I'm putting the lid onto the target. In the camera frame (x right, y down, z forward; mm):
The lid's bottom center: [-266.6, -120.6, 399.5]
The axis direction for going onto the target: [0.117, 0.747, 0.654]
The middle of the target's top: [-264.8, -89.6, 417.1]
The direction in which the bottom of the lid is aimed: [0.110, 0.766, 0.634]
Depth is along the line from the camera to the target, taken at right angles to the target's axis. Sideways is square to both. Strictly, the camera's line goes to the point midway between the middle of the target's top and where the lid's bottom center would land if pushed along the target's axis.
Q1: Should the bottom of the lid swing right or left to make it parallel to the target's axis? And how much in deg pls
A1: right, 1°
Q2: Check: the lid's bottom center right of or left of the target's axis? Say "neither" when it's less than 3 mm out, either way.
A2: right
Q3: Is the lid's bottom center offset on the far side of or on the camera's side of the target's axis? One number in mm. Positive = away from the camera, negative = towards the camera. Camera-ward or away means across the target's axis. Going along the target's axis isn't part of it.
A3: +4
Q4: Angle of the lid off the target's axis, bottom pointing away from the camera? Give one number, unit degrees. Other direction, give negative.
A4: -1
